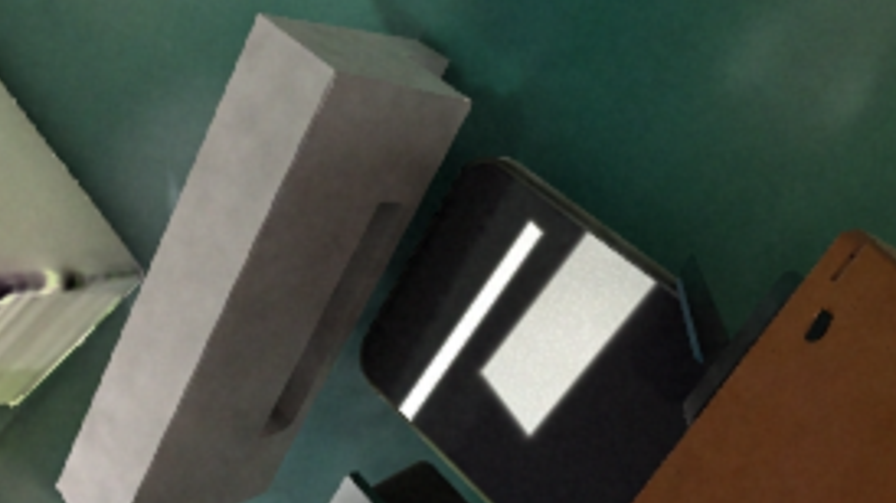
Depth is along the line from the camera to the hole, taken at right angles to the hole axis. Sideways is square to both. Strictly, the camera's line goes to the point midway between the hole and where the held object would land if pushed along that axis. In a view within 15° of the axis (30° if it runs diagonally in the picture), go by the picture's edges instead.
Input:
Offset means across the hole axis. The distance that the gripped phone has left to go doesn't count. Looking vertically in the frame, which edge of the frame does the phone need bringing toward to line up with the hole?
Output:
The bottom edge
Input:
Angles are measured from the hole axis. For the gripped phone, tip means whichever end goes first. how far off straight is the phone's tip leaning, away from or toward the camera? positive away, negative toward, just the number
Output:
-4°
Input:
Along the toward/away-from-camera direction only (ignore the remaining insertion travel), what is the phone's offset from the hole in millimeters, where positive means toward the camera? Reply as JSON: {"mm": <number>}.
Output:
{"mm": -5}
